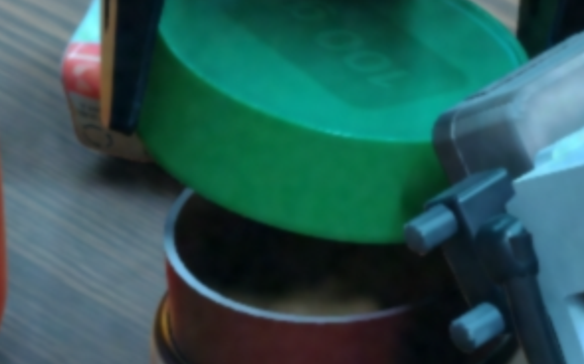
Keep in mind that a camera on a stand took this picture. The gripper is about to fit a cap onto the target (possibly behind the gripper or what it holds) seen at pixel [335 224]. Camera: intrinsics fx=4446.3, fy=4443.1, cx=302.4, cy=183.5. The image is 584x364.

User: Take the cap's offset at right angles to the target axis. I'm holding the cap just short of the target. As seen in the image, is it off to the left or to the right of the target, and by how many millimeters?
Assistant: To the left, 1.4 mm
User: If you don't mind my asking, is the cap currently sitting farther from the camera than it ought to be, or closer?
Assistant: farther
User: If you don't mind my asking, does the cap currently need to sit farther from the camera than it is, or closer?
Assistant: closer
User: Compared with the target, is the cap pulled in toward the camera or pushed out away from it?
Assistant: Pushed out
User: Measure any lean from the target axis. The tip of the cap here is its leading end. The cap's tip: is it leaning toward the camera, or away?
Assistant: toward
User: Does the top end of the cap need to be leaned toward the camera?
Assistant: Yes
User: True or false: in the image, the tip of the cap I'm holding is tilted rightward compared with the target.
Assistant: False
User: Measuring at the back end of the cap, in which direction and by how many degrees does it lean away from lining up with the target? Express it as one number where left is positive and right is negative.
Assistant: -15°
